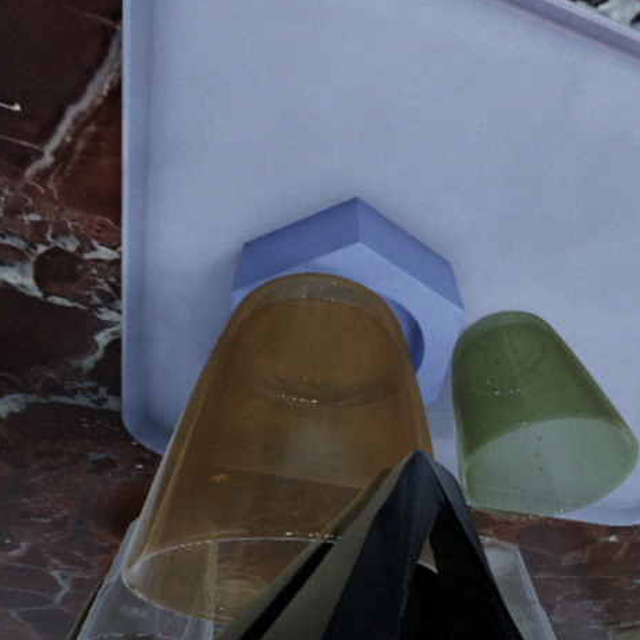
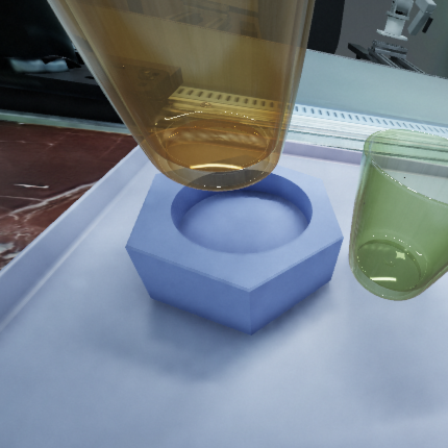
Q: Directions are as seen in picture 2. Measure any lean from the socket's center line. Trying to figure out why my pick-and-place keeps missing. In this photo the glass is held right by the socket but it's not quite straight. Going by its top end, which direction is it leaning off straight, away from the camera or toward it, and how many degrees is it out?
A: Toward the camera, 7°
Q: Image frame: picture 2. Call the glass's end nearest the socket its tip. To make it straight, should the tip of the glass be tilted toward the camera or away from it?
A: The tip should be tilted 7° toward the camera.
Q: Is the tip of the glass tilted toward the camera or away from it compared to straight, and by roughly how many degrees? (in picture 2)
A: Away from the camera, 7°
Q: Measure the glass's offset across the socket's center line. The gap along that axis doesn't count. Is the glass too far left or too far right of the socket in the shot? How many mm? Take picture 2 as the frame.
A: Left, 11 mm
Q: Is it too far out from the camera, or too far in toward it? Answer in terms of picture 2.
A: Too far out from the camera, 24 mm.
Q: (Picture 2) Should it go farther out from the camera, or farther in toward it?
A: Farther in toward the camera, 24 mm.
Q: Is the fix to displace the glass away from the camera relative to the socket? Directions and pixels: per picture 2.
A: No
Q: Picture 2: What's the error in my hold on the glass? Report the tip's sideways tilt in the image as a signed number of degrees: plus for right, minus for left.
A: 2°
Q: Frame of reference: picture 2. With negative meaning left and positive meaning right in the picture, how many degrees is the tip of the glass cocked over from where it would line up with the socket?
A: 2°
